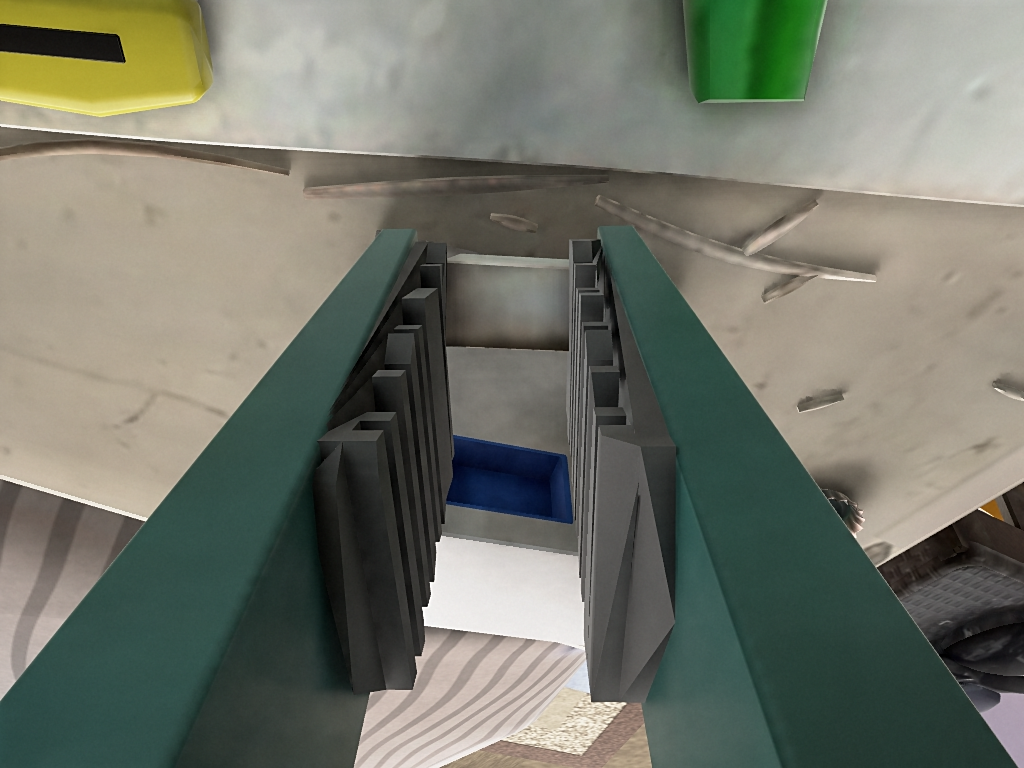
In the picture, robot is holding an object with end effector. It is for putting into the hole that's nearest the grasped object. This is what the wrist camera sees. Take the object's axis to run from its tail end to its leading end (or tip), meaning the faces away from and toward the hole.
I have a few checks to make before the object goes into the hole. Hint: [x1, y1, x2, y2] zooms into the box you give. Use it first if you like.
[280, 220, 680, 620]
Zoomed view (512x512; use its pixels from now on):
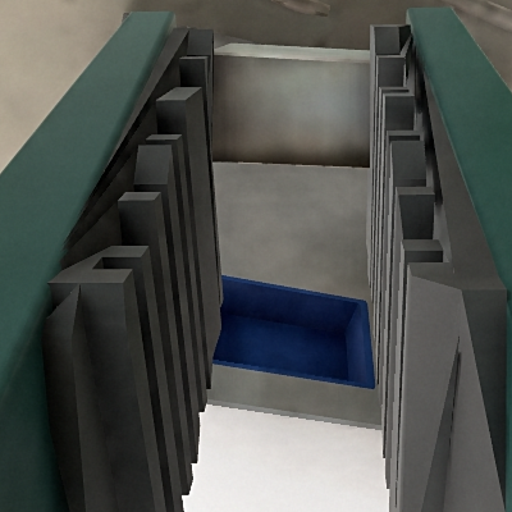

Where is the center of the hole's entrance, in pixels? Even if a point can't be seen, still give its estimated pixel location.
(284,328)

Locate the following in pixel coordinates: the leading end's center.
(299,154)

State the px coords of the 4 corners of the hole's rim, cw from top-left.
(205,275), (360,303), (367,384), (198,357)

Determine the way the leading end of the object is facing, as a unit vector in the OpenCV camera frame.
[-0.01, 0.96, 0.27]

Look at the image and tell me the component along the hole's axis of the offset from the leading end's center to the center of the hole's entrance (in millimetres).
25.6

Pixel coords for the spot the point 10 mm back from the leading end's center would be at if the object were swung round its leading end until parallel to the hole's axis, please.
(328,71)

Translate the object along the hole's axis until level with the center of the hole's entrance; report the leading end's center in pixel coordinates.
(242,320)

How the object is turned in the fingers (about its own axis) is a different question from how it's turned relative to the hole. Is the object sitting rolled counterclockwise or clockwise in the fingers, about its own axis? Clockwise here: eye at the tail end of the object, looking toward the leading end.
clockwise

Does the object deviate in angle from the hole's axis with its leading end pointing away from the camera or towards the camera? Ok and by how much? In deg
23 degrees towards

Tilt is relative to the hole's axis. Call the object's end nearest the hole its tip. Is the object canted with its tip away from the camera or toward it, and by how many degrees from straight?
Tip toward the camera, 23°

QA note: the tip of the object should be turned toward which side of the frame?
Left

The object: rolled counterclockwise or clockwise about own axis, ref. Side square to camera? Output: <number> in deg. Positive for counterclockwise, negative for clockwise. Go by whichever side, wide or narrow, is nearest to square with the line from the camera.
-8

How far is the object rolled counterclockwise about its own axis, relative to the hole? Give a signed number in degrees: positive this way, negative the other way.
-13
